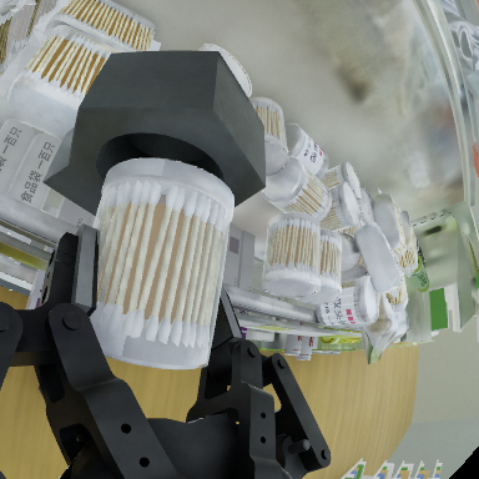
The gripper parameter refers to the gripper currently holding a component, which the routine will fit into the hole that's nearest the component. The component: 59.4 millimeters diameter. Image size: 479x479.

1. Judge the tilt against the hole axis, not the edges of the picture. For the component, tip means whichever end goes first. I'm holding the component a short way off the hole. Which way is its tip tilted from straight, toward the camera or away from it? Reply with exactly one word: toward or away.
toward

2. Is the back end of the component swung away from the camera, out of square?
Yes

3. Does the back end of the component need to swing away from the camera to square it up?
No

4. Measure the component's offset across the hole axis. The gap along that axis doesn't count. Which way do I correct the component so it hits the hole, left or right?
left

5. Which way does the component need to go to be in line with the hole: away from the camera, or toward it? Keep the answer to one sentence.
It needs to go toward the camera.

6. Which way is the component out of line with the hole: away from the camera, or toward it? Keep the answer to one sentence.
It is out of line away from the camera.
